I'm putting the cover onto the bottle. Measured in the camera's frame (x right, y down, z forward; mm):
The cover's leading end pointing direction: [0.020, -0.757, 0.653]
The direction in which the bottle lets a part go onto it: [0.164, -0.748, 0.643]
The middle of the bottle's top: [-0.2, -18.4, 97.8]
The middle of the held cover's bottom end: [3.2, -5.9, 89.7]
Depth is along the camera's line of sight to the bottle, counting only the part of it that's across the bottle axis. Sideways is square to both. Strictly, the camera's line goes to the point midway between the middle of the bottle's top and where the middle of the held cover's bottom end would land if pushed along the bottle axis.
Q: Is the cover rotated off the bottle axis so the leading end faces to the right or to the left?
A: left

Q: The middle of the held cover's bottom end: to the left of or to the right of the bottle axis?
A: right

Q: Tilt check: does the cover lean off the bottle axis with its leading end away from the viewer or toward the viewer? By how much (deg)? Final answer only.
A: 1° away

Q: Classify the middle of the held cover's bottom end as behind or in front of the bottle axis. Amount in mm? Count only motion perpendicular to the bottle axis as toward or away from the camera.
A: 1.1 mm behind
